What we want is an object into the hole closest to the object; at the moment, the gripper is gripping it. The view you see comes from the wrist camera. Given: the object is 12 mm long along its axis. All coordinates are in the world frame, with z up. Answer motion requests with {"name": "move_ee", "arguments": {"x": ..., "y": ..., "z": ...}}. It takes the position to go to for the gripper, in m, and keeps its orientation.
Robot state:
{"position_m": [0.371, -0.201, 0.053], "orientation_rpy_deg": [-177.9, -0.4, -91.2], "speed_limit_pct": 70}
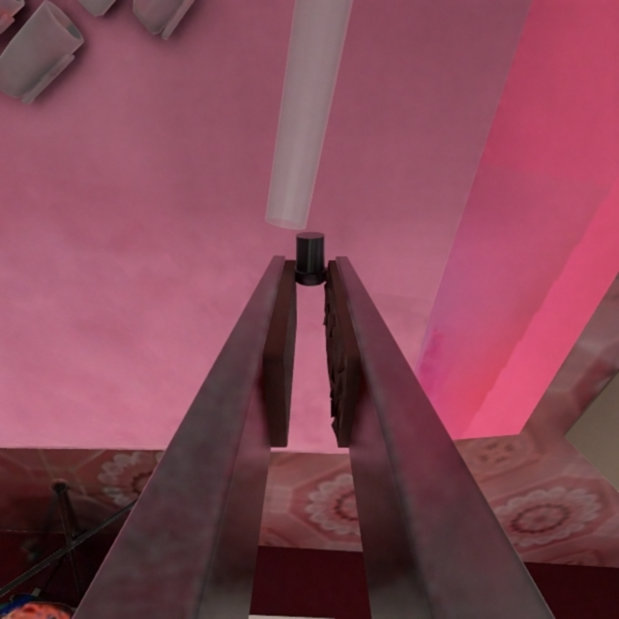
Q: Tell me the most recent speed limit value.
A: 70%
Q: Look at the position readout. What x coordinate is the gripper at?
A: 0.371
